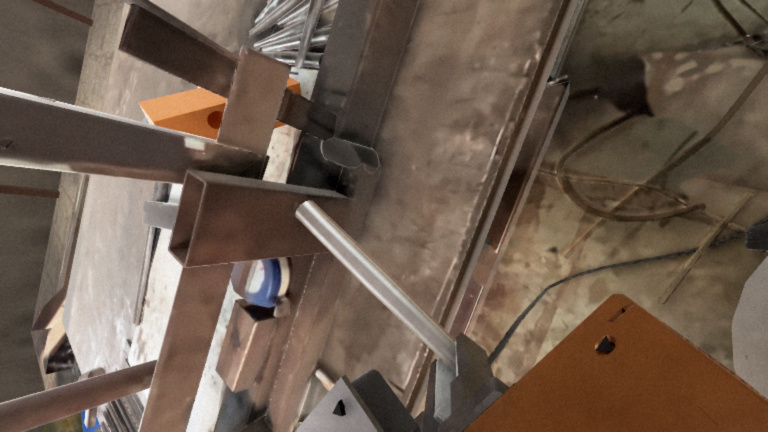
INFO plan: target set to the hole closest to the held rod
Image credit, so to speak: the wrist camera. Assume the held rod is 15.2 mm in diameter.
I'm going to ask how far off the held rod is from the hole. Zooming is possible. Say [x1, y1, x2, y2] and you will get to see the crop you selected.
[200, 60, 420, 280]
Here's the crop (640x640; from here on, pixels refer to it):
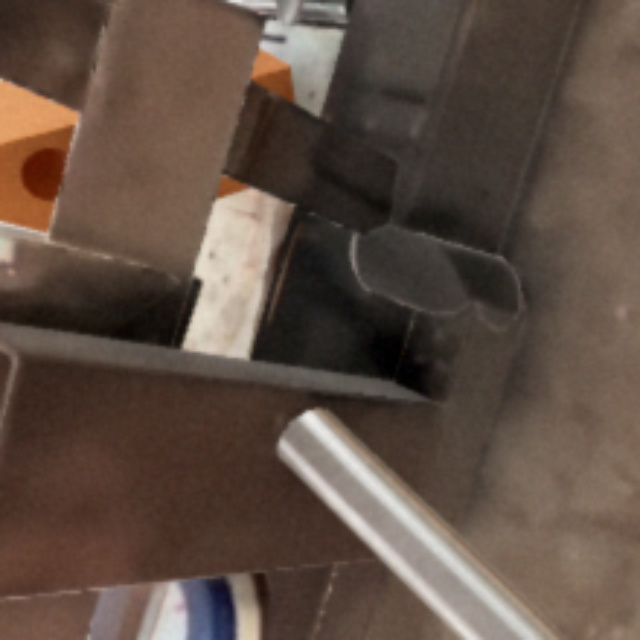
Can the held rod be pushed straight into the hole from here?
Not yet. Tilt the held rod's back end 4° to the left and 11° toward the top of the picture, pivoting on its leading end. Move the held rod 6.4 mm toward the top of the picture. Then guide it straight in.
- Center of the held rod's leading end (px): [302, 432]
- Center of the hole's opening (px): [50, 175]
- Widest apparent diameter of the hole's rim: 59 px
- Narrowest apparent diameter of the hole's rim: 53 px
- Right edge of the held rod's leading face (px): [329, 415]
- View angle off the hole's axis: 28°
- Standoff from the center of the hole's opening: 140.1 mm
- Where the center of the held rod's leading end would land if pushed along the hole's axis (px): [58, 193]
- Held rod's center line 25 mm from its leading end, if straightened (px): [364, 493]
